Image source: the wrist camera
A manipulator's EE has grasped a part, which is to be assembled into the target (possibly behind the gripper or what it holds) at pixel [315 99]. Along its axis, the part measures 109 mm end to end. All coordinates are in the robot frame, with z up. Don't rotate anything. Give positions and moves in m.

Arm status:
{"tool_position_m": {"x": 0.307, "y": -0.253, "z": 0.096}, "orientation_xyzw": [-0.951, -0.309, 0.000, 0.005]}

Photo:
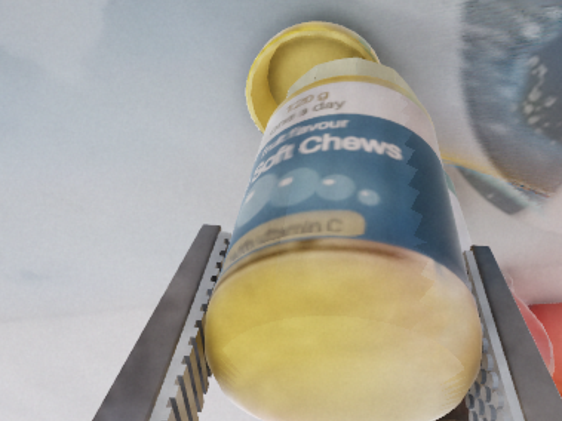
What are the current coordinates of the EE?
{"x": 0.307, "y": -0.253, "z": 0.096}
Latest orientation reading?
[-0.951, -0.309, 0.000, 0.005]
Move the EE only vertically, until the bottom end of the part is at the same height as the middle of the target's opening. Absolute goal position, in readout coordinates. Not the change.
{"x": 0.307, "y": -0.253, "z": 0.077}
